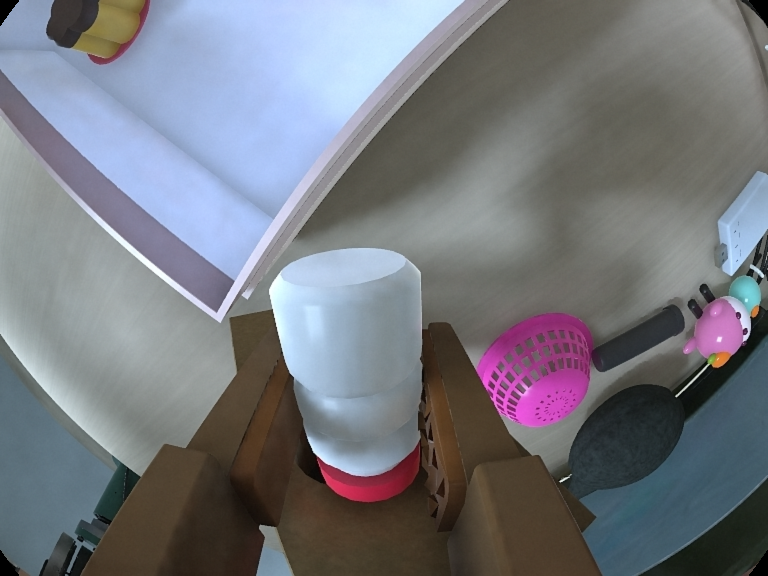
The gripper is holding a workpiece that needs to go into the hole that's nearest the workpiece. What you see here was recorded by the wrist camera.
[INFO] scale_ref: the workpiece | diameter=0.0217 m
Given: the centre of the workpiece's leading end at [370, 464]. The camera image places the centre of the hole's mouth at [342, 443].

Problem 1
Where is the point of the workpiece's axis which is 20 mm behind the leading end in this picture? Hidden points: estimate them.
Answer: [359, 395]

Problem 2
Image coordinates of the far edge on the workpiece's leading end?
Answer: [368, 430]

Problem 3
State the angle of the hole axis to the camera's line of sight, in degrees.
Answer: 36

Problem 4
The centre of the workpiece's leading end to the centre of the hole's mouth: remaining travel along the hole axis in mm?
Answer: 4 mm

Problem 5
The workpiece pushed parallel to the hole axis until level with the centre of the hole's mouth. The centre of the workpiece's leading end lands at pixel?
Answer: [370, 473]

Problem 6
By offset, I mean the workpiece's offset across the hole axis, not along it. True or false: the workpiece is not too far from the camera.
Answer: True

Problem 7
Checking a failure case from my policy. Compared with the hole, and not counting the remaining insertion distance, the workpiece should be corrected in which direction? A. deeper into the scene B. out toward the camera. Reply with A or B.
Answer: A

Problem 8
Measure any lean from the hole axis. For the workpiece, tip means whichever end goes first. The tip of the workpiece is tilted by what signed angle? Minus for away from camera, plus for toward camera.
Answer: +6°

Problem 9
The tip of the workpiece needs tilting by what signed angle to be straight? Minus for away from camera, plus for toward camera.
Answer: -6°

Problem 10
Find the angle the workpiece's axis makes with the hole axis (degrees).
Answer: 8
